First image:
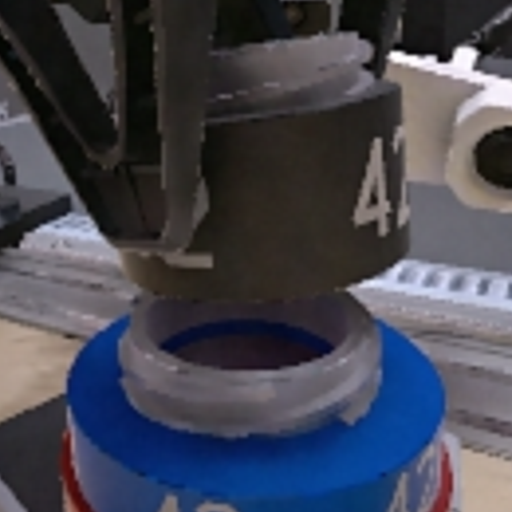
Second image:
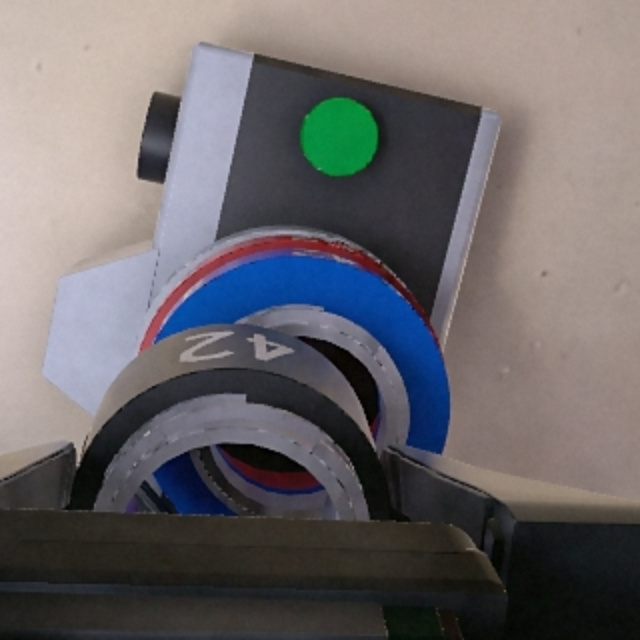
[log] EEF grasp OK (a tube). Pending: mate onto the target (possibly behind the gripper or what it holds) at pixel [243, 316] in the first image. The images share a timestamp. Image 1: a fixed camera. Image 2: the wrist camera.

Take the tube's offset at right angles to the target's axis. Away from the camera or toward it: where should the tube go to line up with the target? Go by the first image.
Toward it

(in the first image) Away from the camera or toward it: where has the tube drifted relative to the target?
Away from it

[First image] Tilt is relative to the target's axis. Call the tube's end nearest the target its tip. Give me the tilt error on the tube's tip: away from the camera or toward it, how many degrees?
Toward the camera, 2°

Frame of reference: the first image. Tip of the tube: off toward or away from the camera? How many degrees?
Toward, 2°

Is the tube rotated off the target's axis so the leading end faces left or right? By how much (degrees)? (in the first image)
right, 5°
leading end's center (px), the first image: (259, 247)
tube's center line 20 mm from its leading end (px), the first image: (247, 137)
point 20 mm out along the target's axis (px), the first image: (239, 198)
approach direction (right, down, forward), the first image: [0.07, 0.97, 0.25]
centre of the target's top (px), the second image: (297, 425)
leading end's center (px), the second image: (230, 458)
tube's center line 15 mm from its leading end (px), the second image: (231, 492)
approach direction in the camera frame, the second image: [-0.05, -0.21, 0.98]
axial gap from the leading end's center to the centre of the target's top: 7.2 mm
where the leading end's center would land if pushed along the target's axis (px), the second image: (231, 447)
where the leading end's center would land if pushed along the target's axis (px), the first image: (260, 284)

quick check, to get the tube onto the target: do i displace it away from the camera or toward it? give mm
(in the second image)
toward the camera, 3.2 mm

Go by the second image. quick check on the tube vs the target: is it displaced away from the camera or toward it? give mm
away from the camera, 3.2 mm
